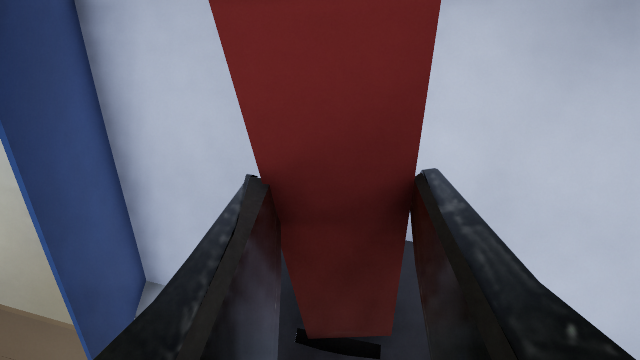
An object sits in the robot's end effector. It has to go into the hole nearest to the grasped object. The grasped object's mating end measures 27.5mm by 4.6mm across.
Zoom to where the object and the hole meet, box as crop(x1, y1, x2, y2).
crop(200, 20, 540, 360)
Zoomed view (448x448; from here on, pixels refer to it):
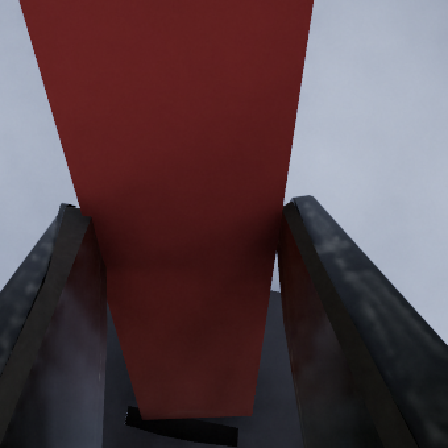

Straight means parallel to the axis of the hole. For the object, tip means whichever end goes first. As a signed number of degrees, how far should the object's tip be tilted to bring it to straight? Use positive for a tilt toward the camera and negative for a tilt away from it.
+17°

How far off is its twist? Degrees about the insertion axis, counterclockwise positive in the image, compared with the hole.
+9

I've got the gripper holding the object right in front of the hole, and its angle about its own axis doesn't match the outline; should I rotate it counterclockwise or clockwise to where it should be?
Rotate it 9° clockwise.

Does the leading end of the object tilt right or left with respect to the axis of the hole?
right

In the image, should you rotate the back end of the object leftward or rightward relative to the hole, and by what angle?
Rightward, 8°

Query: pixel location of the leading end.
(196, 410)

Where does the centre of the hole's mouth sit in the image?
(181, 427)

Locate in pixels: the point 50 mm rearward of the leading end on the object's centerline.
(187, 320)

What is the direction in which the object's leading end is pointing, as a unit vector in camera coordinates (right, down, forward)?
[0.08, 0.59, 0.80]

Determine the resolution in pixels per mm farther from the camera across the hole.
3.4

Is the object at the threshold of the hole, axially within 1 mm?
no

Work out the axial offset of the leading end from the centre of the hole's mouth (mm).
8.5 mm

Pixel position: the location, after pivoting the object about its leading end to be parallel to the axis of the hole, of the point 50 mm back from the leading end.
(239, 271)

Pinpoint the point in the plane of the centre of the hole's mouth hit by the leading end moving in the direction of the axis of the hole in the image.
(190, 428)
